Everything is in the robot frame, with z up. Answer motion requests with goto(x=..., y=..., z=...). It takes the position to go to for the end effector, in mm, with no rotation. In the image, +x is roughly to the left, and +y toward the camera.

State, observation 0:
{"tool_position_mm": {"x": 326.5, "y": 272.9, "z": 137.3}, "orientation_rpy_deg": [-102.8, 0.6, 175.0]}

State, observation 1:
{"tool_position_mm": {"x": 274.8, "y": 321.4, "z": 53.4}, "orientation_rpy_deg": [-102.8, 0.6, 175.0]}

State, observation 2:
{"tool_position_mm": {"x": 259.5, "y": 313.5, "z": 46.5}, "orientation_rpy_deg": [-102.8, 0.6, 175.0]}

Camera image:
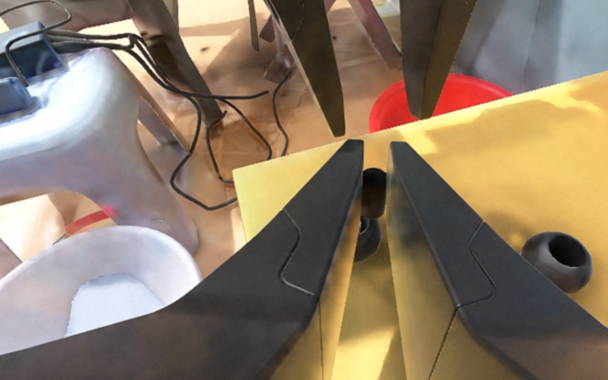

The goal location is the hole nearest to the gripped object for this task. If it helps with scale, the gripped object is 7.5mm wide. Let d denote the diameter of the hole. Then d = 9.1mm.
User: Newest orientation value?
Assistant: [-102.8, 0.6, 175.0]
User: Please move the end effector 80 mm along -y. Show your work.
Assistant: Now at {"x": 259.5, "y": 313.5, "z": 46.5}
Move by {"x": 0.0, "y": -80.0, "z": 0.0}
x: 259.5 + 0.0 = 259.5
y: 313.5 - 80.0 = 233.5
z: 46.5 + 0.0 = 46.5
Final answer: goto(x=259.5, y=233.5, z=46.5)
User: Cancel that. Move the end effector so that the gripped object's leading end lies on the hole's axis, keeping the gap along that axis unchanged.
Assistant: goto(x=264.7, y=314.5, z=46.5)
